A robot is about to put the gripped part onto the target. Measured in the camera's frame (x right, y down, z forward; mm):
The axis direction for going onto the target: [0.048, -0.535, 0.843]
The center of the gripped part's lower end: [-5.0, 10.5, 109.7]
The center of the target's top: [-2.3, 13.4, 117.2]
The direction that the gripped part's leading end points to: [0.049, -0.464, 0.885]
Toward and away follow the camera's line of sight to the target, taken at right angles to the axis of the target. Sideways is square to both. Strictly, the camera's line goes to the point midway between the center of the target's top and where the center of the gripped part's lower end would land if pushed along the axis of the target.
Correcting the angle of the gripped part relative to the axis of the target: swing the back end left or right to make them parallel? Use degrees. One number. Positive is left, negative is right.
-1
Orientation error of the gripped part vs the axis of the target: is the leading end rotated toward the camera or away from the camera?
Away
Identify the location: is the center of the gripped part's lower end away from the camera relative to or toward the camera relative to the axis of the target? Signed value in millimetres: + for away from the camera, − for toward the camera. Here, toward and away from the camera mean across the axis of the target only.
-6
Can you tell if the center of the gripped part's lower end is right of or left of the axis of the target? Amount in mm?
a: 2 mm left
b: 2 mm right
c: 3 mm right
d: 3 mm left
d
